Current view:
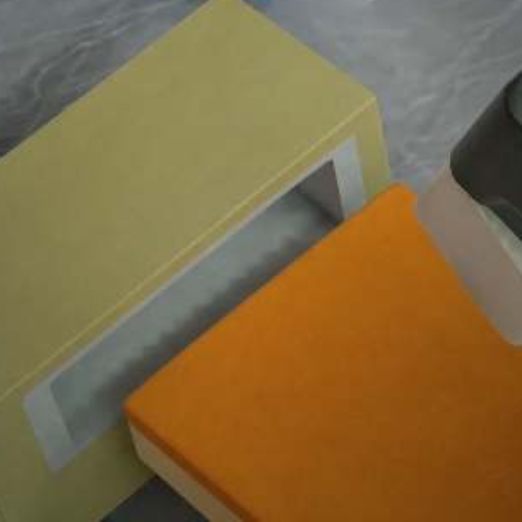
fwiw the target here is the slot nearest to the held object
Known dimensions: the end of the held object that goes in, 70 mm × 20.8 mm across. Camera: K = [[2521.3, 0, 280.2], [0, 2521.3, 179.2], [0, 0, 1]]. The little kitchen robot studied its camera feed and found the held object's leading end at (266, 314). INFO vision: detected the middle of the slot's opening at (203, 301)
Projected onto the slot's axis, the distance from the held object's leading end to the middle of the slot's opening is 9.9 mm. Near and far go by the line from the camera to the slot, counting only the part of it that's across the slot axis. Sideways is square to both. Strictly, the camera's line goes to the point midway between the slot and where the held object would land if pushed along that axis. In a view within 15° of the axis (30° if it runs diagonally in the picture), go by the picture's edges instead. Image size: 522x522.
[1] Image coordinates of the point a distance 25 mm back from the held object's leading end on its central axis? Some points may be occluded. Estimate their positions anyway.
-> (355, 390)

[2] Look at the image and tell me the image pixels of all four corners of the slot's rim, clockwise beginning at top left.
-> (48, 383), (331, 154), (347, 225), (74, 450)

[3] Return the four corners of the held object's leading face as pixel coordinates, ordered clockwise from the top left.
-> (116, 396), (394, 175), (404, 239), (135, 456)

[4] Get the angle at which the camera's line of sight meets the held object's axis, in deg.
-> 59°

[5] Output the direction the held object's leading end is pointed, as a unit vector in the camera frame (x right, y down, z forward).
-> [-0.66, -0.53, 0.54]

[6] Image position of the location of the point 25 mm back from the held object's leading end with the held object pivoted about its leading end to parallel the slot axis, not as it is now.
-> (356, 387)

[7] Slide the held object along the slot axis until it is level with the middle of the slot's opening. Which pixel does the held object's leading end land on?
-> (232, 287)

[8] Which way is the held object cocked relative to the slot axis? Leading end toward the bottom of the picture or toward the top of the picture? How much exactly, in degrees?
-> up, 1°

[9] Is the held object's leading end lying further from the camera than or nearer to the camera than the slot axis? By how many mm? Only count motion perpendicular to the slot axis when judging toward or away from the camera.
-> further, 4 mm

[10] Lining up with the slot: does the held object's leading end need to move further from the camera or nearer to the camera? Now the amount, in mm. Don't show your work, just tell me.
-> nearer, 4 mm

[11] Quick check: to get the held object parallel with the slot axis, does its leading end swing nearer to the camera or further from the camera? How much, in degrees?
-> further, 1°

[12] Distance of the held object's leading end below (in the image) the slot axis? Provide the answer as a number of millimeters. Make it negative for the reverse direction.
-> -5

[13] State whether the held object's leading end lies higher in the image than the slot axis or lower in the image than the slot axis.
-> higher

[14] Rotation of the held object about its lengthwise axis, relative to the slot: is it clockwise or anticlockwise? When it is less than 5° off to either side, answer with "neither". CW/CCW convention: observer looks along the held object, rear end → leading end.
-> neither
